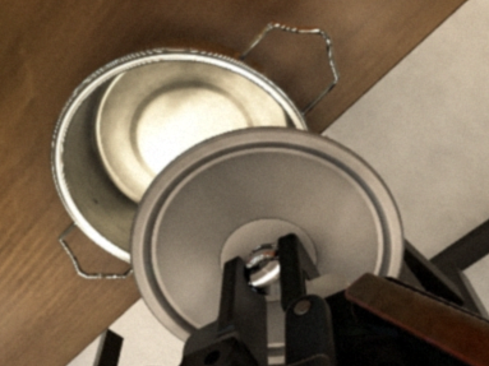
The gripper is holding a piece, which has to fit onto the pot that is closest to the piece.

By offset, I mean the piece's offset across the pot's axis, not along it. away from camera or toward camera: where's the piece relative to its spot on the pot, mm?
away from camera, 15.6 mm

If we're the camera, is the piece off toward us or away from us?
away from us

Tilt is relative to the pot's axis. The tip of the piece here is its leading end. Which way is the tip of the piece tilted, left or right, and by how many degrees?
Right, 2 degrees

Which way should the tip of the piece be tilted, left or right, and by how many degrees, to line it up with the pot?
Left, 2 degrees

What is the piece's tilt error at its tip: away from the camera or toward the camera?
The tip is off by 8° away from the camera.

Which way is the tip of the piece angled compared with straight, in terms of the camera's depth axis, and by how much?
Away from the camera, 8°

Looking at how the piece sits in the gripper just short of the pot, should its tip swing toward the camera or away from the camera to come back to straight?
Its tip should swing 8° toward the camera.

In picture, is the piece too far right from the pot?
Yes
